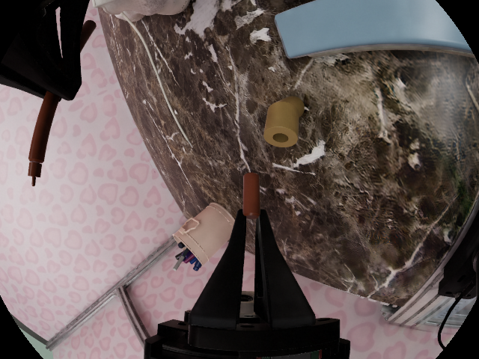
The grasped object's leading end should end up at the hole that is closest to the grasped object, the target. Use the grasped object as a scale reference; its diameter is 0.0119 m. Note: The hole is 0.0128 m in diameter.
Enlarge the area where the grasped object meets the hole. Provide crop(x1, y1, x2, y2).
crop(190, 110, 340, 260)
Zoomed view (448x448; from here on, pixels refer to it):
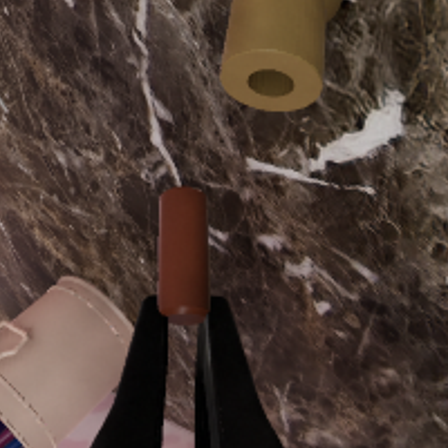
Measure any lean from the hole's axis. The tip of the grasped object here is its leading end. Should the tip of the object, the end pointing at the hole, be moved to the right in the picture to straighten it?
Yes
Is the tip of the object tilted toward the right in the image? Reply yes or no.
no
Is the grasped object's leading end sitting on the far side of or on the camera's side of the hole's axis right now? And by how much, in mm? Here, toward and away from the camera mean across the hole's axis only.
3.6 mm to the far side
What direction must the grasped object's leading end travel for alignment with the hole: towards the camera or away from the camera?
Towards
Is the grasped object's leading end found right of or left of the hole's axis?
Left
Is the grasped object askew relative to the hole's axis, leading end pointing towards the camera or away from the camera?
Away
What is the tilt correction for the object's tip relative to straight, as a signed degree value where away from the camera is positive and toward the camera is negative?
-7°
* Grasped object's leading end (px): [183, 195]
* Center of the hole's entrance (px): [270, 83]
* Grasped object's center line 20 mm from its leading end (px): [184, 270]
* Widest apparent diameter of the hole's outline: 47 px
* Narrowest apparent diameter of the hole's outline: 27 px
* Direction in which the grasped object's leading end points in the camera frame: [0.02, -0.88, 0.47]
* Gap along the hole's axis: 35.2 mm
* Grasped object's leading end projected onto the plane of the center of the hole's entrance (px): [206, 80]
